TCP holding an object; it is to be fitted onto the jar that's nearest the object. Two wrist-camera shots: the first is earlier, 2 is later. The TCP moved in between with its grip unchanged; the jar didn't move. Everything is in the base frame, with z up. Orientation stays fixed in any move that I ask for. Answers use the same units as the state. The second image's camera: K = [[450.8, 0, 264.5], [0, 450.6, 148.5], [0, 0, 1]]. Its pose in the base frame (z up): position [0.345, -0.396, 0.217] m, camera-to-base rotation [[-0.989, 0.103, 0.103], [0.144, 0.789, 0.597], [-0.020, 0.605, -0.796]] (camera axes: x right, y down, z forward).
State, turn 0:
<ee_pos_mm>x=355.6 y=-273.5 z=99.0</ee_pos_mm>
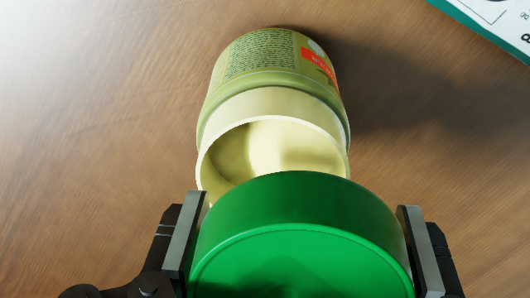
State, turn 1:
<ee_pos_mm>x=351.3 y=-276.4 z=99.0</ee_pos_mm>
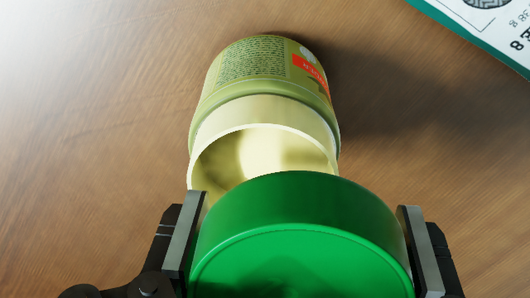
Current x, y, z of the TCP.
x=351.3 y=-276.4 z=99.0
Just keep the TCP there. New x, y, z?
x=351.3 y=-276.4 z=99.0
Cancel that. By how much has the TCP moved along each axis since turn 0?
x=-4.3 y=-2.9 z=0.0
